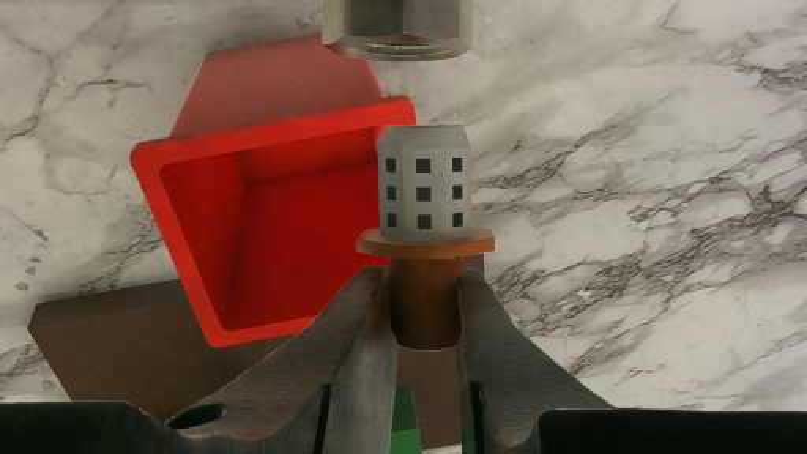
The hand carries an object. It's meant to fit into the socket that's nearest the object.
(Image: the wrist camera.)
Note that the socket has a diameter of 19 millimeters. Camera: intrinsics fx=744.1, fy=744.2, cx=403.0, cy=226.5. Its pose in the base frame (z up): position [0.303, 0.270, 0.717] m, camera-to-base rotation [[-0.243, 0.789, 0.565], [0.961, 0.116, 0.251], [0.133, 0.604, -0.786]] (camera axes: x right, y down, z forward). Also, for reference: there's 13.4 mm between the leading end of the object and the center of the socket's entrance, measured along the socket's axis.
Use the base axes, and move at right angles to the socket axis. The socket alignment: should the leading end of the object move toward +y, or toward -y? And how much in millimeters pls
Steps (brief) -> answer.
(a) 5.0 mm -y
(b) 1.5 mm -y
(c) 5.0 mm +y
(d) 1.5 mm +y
Move to the right ≈ -5.2 mm, along [-0.24, 0.96, 0.15]
Move away from the viewer ≈ -0.2 mm, along [0.50, 0.25, -0.83]
y: -5.2 × 0.96 + -0.2 × 0.25 = -5.0 mm
=> a
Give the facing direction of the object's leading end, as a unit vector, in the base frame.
[-0.86, -0.17, -0.48]
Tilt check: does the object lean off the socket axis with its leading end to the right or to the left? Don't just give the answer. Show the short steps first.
Leading end at x=424, y=125
30 mm back along its center line: x=426, y=282
If it were straight, that would be at x=422, y=284
The difference has a component of 4.7 px to the right
At about 5.23 px/mm, that's 4.7 / 5.23 = 0.9 mm
Its rear end leans asin(0.9 / 30) = 2° that way, so its leading end points to the left
=> Left
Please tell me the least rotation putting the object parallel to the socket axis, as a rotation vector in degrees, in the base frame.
[2, -4, -2]
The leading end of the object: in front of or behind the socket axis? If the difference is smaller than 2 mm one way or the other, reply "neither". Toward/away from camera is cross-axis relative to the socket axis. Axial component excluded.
neither
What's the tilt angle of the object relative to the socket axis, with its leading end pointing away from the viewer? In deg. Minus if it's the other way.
-4
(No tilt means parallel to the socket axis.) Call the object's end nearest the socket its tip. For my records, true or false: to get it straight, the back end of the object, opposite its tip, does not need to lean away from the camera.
True
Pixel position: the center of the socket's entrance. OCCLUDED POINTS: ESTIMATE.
x=397, y=52
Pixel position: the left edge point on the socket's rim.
x=346, y=51
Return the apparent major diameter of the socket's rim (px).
103
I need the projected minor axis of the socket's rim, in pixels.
16
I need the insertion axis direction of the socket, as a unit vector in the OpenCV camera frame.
[0.01, -1.00, -0.08]
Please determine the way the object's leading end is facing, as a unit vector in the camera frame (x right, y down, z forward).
[-0.02, -0.99, -0.15]
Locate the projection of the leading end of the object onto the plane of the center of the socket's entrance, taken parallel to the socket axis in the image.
x=425, y=52
